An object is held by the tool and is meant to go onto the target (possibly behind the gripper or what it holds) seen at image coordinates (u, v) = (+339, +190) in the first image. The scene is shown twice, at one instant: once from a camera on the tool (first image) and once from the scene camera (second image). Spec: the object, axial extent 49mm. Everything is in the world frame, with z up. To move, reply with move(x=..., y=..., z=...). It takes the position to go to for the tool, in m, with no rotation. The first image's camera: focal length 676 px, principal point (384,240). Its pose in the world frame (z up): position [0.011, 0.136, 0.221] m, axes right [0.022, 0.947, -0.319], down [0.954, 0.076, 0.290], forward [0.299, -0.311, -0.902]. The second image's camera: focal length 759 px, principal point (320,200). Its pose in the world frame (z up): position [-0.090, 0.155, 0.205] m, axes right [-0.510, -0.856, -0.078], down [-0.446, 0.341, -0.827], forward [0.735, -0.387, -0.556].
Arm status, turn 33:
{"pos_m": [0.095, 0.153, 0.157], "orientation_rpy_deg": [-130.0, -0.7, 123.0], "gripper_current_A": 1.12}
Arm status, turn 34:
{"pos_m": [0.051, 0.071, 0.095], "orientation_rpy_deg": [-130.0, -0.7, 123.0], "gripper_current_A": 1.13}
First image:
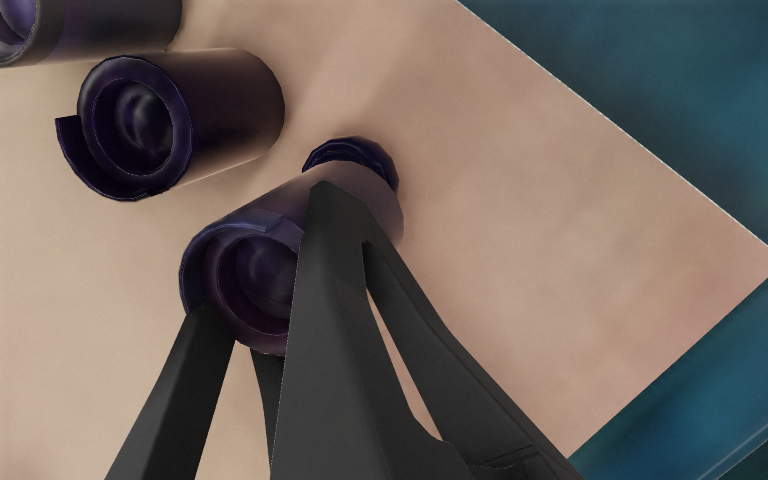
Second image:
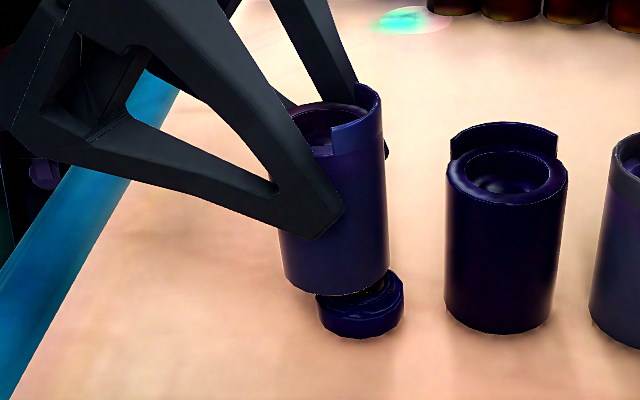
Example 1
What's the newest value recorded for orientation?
[-130.0, -0.7, 123.0]
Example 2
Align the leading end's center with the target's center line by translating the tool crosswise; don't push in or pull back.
move(x=0.045, y=0.068, z=0.095)
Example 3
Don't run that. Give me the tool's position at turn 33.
[0.095, 0.153, 0.157]
